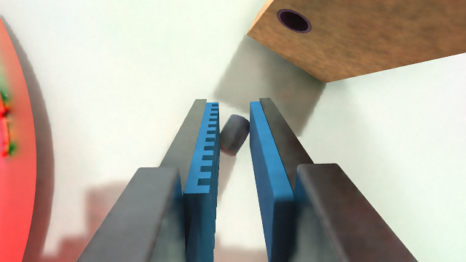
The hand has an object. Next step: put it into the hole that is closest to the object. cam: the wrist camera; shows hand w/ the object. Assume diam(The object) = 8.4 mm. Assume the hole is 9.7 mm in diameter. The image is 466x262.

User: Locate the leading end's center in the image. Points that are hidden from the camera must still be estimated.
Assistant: [241, 120]
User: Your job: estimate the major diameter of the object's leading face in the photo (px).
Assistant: 25
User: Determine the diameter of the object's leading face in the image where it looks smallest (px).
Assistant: 11
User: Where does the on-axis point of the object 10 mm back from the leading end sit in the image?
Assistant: [227, 145]
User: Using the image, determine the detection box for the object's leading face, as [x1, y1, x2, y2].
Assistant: [230, 112, 253, 128]
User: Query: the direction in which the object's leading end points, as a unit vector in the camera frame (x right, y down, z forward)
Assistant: [0.46, -0.80, 0.39]
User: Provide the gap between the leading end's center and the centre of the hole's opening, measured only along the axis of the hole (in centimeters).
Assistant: 3.54
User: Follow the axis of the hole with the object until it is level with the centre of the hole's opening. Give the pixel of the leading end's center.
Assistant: [289, 29]
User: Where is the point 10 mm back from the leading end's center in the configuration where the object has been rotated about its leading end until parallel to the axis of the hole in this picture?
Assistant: [227, 147]
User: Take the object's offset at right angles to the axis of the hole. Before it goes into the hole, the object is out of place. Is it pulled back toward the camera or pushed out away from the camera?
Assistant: Pushed out
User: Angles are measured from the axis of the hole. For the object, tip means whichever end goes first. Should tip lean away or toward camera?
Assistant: toward
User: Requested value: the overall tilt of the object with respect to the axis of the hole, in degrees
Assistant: 21.4
